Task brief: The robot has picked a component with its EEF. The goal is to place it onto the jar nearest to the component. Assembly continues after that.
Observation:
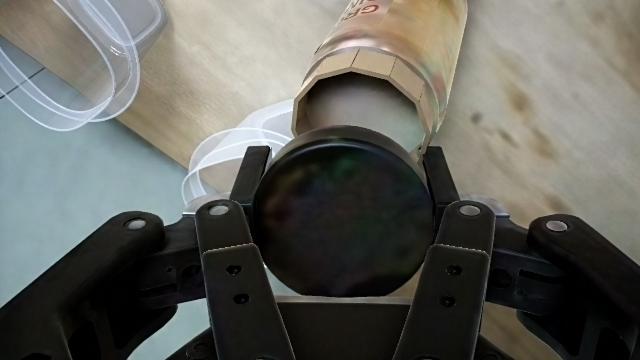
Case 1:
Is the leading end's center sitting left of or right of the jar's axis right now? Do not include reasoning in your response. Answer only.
Right
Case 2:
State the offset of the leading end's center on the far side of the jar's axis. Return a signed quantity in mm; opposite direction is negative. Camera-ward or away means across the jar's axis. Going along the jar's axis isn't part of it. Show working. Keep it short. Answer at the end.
Leading end at (343, 205), jar at (358, 131)
Gap along the axis ≈ 20.5 mm
Pushed straight on, it lands at (359, 163)
Its miss has a component of 29.9 px farther from the camera
Scale that way ≈ 2.65 px/mm
Offset = 29.9 / 2.65 = 11.3 mm
=> +11.3
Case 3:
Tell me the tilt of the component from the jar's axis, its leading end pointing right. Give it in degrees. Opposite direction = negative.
-6
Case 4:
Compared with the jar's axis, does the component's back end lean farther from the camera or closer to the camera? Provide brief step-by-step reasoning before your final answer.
Leading end at (343, 205)
10 mm back along its center line: (342, 221)
If it were straight, that would be at (335, 228)
The difference has a component of 8.5 px closer to the camera
At about 2.66 px/mm, that's 8.5 / 2.66 = 3.2 mm
Its back end leans asin(3.2 / 10) = 19° that way, so its leading end points farther from the camera
=> Closer
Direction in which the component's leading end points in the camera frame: [0.07, -0.38, 0.92]
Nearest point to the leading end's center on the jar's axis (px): (342, 172)
